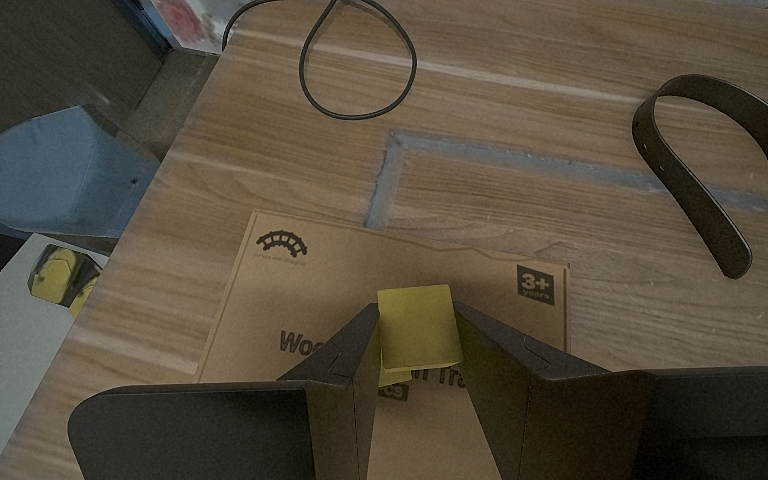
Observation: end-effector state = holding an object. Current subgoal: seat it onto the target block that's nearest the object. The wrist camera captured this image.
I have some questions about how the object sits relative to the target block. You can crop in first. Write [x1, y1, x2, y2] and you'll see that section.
[300, 250, 490, 440]
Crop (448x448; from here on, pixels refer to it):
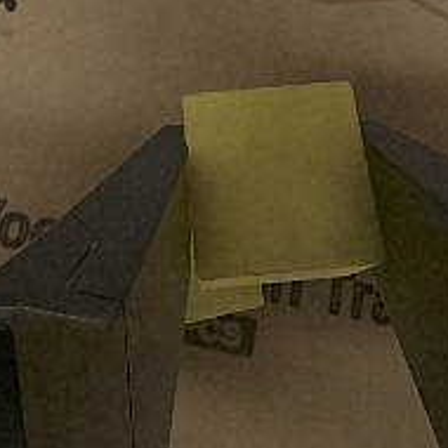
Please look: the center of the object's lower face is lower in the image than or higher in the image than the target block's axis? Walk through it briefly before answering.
Leading end at (265, 202), target block at (188, 252)
Gap along the axis ≈ 21.9 mm
Pushed straight on, it lands at (255, 199)
Its miss has a component of 52.8 px toward the top of the picture
Scale that way ≈ 5.25 px/mm
Offset = 52.8 / 5.25 = 10.1 mm
=> higher
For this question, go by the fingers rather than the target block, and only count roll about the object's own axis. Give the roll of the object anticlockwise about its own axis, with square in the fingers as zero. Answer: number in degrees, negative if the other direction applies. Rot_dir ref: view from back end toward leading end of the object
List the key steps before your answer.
Across its leading end, its midline runs from (192, 209) to (337, 195)
Square in the fingers, that would run from (192, 204) to (338, 200)
So it's rolled about 3° anticlockwise
=> 3
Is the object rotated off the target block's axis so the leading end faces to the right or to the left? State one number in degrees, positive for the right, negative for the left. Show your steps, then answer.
Leading end at (265, 202)
20 mm back along its center line: (275, 180)
If it were straight, that would be at (277, 206)
The difference has a component of 0.9 px to the left
At about 6.87 px/mm, that's 0.9 / 6.87 = 0.1 mm
Its back end leans asin(0.1 / 20) = 0° that way
=> 0
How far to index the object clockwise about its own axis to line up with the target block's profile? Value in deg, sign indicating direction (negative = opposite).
-7
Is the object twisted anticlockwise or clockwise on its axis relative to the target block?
clockwise
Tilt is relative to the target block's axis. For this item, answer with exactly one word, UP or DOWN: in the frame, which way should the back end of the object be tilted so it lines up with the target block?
DOWN
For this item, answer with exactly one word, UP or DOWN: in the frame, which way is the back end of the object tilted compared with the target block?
UP
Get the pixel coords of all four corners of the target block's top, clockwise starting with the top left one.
(115, 200), (236, 173), (266, 306), (137, 336)
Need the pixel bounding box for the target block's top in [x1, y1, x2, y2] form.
[115, 173, 266, 336]
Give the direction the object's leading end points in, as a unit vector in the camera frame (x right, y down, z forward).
[0.02, 0.47, 0.88]
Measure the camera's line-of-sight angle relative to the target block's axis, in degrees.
5°
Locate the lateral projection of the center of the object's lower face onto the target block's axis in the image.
(186, 265)
